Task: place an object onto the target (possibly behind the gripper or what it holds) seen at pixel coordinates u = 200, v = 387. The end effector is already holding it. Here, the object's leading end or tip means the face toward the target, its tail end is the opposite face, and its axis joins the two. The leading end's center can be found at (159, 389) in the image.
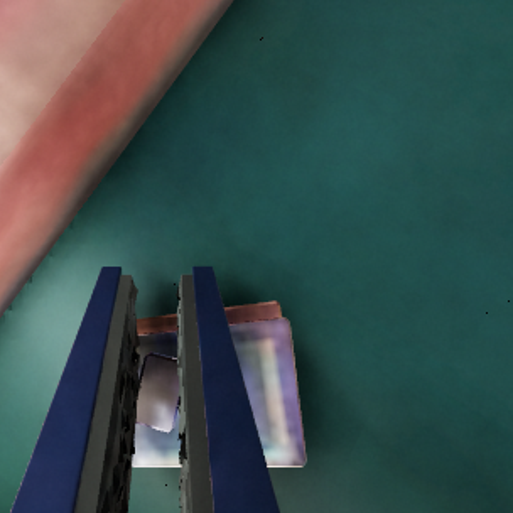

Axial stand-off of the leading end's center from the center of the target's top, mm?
Hard to tell when looking along the axis: probably 0 to 7 mm. A side view would settle it.

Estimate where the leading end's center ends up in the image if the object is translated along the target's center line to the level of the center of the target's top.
(162, 388)

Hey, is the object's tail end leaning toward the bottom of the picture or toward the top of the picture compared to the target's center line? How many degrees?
down, 5°

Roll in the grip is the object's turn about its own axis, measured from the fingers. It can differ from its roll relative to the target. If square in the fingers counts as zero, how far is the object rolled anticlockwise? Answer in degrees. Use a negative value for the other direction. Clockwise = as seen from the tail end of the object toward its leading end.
-14

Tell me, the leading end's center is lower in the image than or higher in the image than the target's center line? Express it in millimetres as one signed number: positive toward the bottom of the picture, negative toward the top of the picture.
+0.3

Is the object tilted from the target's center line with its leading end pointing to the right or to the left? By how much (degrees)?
Unclear from this view: somewhere between 21° left and 8° right. A closer look or another angle would help.
